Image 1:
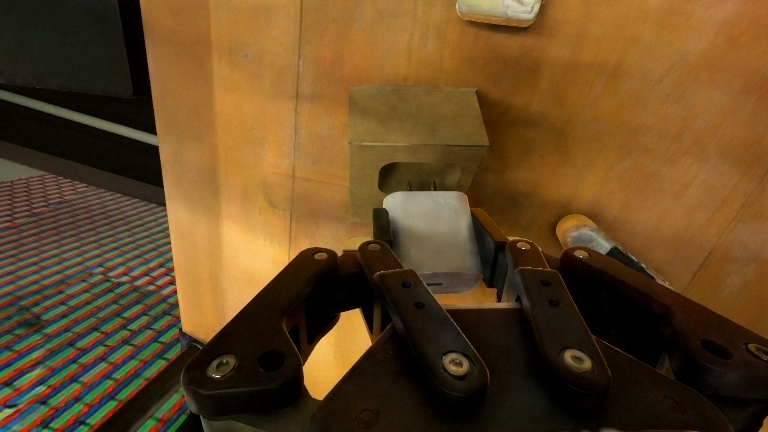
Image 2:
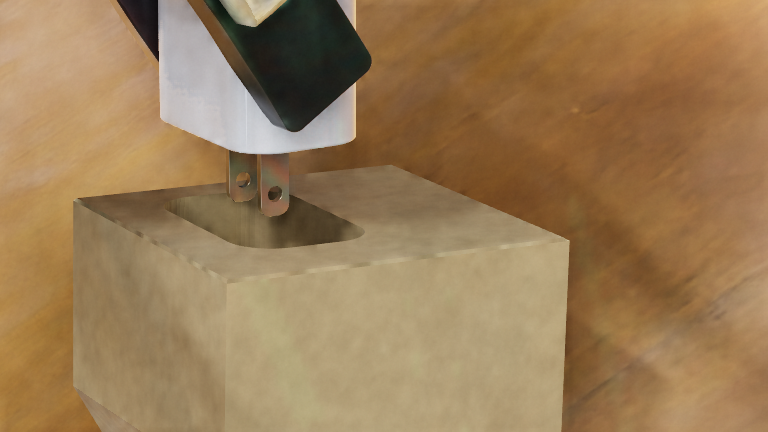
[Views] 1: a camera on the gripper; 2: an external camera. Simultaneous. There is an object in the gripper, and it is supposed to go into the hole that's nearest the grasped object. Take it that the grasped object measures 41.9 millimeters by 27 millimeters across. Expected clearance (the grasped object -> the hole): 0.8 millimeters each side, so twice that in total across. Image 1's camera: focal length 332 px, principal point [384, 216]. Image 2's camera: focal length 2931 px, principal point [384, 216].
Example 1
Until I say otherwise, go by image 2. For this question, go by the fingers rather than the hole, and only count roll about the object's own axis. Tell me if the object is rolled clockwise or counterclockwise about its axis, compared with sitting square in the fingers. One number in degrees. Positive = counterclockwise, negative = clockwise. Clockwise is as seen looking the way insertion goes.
+1
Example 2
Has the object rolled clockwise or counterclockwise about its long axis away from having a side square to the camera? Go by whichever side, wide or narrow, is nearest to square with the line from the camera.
Counterclockwise
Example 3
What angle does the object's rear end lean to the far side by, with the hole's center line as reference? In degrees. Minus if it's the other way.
-1
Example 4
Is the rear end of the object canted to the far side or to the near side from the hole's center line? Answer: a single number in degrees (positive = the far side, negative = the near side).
-1
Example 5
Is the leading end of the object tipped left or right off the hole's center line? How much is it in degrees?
Right, 1°
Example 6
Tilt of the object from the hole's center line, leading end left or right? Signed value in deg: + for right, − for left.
+1
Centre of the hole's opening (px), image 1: [418, 179]
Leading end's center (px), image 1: [420, 181]
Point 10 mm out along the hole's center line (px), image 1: [420, 194]
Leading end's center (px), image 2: [257, 207]
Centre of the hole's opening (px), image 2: [262, 218]
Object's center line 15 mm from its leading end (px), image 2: [256, 133]
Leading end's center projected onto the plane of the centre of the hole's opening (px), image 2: [257, 217]
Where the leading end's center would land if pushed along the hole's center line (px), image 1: [420, 179]
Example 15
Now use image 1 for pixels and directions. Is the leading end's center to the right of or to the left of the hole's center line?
Right
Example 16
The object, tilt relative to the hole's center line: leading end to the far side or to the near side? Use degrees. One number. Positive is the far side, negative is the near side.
+2
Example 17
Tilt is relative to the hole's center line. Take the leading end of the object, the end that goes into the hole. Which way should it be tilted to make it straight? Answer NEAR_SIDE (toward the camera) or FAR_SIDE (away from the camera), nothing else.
NEAR_SIDE
